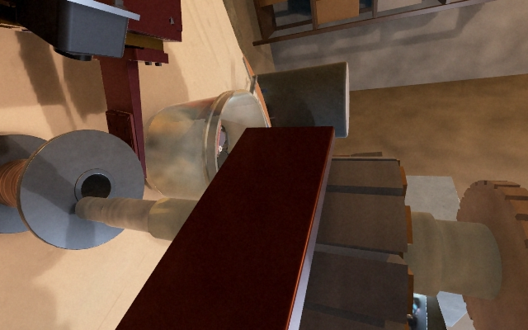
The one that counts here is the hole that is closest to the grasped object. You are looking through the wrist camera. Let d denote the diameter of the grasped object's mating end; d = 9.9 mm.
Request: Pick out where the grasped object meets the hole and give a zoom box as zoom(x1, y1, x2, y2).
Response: zoom(20, 140, 170, 290)
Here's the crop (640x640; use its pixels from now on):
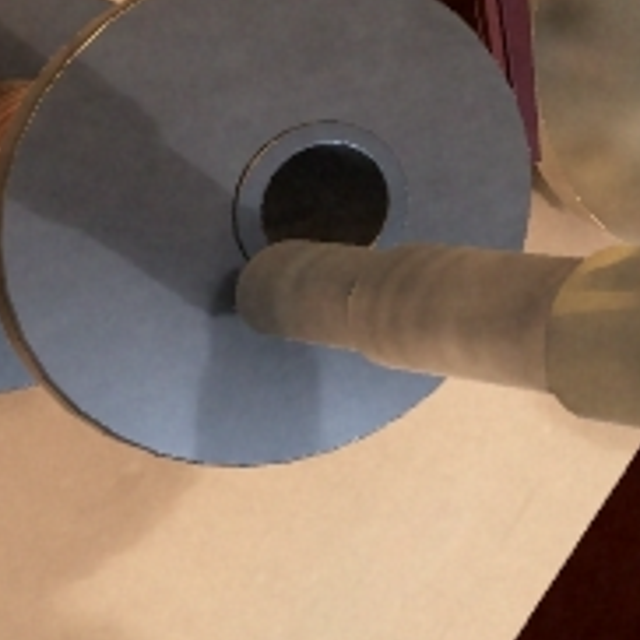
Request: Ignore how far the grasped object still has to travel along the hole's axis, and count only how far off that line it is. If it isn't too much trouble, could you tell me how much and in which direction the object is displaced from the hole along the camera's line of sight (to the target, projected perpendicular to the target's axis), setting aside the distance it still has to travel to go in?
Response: 5 mm toward the camera
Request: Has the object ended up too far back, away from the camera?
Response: No
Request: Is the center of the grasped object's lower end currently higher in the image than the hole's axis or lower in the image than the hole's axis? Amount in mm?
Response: 9 mm lower
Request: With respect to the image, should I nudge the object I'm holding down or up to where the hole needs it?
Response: up
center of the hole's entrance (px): (328, 205)
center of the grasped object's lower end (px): (282, 287)
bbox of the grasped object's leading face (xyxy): [229, 239, 331, 335]
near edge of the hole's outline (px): (263, 197)
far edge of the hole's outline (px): (387, 213)
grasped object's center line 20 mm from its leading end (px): (415, 304)
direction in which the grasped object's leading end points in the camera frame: [-0.92, -0.02, 0.38]
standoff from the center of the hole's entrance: 3 mm
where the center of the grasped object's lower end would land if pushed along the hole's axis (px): (264, 285)
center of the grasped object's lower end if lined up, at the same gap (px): (346, 207)
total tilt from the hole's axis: 1 degree
